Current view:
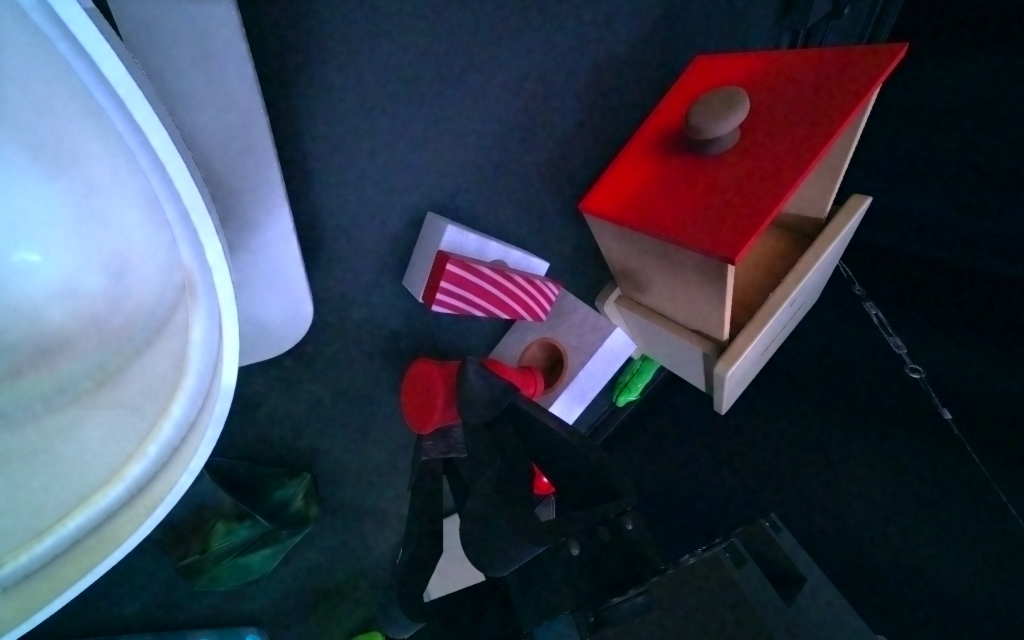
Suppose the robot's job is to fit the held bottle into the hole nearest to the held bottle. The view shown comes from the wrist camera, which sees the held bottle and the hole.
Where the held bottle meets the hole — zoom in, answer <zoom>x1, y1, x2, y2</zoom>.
<zoom>410, 260, 630, 480</zoom>
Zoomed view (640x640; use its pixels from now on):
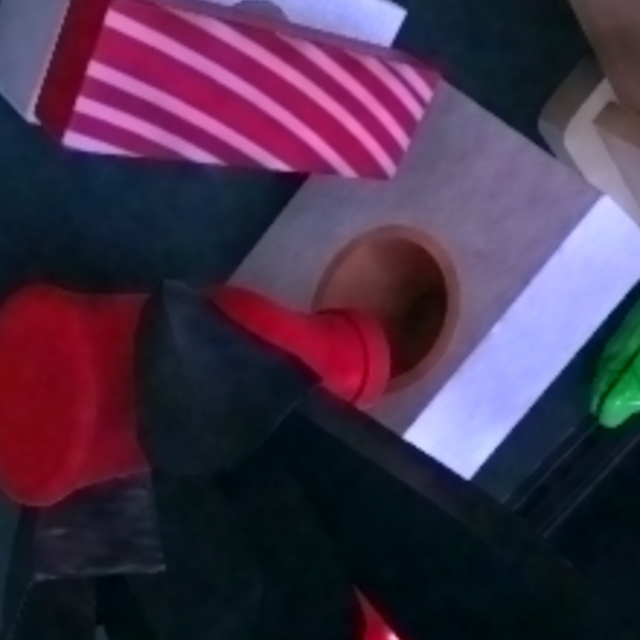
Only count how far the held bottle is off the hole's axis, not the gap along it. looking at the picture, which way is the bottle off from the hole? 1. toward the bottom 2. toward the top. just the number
1
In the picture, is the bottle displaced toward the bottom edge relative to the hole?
Yes
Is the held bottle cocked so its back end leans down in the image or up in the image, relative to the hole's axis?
down
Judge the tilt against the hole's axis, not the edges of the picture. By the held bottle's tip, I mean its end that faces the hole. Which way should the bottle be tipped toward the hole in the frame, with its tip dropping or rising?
dropping
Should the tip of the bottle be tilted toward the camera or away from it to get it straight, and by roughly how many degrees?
Away from the camera, 5°
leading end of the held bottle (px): x=352, y=358
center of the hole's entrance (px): x=381, y=307
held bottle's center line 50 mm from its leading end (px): x=154, y=379
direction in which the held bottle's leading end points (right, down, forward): [0.69, 0.08, 0.72]
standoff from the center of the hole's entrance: 6.8 mm
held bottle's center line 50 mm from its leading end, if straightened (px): x=193, y=305
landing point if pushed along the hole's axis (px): x=369, y=364
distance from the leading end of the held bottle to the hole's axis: 12.0 mm
